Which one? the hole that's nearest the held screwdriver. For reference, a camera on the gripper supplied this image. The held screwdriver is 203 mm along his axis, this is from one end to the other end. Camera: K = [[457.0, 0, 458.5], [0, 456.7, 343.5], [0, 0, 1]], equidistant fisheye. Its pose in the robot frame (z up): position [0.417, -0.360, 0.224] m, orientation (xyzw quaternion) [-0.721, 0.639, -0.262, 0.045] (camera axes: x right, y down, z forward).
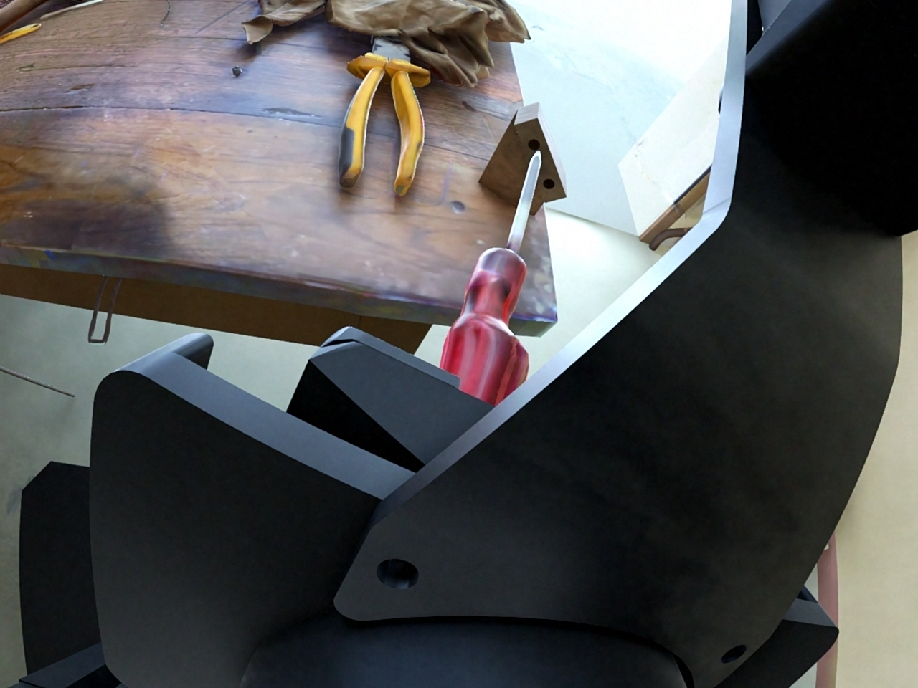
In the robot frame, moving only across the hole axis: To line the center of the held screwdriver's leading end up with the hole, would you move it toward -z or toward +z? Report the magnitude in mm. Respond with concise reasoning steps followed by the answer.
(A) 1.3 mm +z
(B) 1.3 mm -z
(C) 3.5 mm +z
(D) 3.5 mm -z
Move to the right ≈ -2.8 mm, along [-0.12, -0.92, 0.37]
Move away from the viewer ≈ -2.6 mm, along [-0.33, -0.31, -0.89]
z: -2.8 × 0.37 + -2.6 × -0.89 = 1.3 mm
So: A

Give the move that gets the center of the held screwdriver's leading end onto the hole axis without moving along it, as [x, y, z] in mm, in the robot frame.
[1.2, 3.4, 1.3]

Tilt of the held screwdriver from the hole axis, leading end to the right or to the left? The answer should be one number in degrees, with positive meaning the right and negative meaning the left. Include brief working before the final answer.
Leading end at [538, 152]
50 mm back along its center line: [524, 199]
If it were straight, that would be at [535, 189]
The difference has a component of 10.4 px to the left
At about 2.15 px/mm, that's 10.4 / 2.15 = 4.8 mm
Its back end leans asin(4.8 / 50) = 6° that way, so its leading end points to the right
So: 6

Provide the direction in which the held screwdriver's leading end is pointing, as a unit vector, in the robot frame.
[0.95, -0.28, -0.11]

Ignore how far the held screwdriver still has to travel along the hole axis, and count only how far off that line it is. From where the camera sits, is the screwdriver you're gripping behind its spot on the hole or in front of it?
Behind

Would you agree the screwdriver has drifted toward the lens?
No

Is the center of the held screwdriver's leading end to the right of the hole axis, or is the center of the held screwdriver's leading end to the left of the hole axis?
right

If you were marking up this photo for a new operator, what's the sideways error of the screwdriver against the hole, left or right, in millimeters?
Right, 2.8 mm

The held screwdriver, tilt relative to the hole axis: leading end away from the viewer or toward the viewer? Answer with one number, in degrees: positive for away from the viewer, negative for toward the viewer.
-8
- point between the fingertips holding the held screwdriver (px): [462, 418]
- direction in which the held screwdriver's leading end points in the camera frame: [0.27, -0.77, 0.59]
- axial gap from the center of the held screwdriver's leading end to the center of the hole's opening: 4.7 mm
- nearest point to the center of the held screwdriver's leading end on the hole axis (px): [533, 147]
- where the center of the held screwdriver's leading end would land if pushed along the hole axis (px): [538, 149]
